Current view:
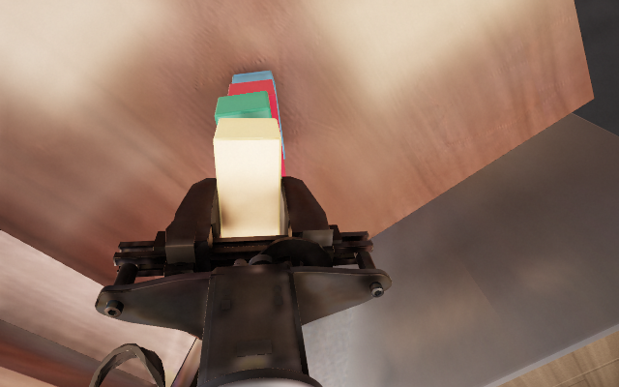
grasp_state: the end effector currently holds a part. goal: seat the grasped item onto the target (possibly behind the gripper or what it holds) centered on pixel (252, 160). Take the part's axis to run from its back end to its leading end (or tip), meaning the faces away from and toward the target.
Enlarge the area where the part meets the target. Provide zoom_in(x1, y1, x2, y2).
zoom_in(160, 40, 340, 220)
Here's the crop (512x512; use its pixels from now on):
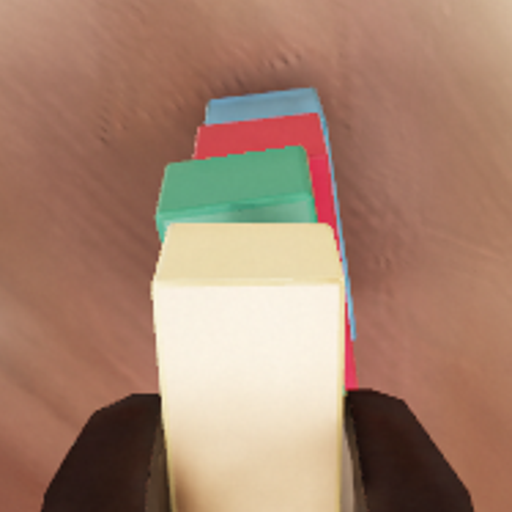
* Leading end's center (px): [255, 381]
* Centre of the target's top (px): [263, 344]
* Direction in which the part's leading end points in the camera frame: [-0.16, -0.48, 0.86]
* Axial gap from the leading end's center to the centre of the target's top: 15.3 mm
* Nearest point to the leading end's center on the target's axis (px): [264, 383]
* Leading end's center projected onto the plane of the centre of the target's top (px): [254, 341]
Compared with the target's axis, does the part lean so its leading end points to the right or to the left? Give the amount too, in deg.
0.4 degrees left
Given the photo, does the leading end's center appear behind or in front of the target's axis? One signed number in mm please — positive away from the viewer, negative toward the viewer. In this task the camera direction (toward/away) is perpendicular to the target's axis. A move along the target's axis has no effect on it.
-0.6
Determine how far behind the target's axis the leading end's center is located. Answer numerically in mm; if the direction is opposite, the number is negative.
-0.6
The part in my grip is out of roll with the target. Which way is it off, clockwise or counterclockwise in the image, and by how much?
Clockwise, by 9.3°.
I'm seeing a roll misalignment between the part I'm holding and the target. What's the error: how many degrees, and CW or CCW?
9.3° CW
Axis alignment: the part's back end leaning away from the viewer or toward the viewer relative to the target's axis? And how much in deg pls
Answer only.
5.5 degrees toward
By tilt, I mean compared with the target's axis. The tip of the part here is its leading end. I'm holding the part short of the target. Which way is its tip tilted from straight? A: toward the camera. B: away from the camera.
B
